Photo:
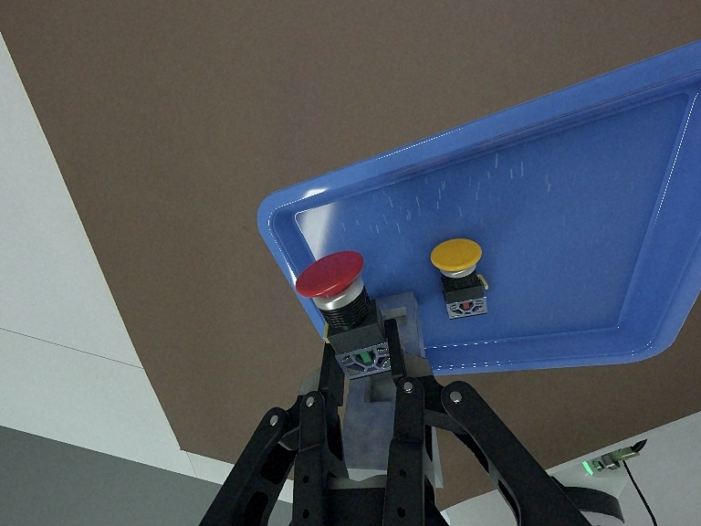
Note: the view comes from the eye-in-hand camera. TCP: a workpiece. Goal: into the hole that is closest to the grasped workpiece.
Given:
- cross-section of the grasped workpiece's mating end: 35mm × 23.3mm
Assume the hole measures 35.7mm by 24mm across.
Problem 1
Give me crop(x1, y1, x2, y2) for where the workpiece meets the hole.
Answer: crop(260, 220, 480, 440)
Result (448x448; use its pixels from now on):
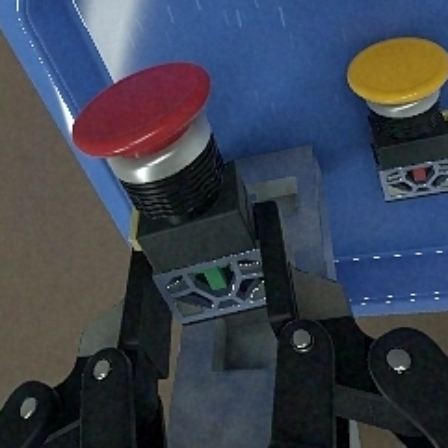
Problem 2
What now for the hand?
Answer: Swing the workpiece's tail end 3° toward the viewer, pivoting on its leading end. Twist it 8° clockwise, as seen from its tail end. Shift the workpiece 3 mm away from the viewer. Then slide it straight in.
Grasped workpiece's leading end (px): x=232, y=287
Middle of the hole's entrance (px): x=259, y=335
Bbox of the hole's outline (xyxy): [211, 301, 310, 371]
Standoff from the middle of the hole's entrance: 33 mm
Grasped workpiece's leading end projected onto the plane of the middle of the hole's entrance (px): x=262, y=342
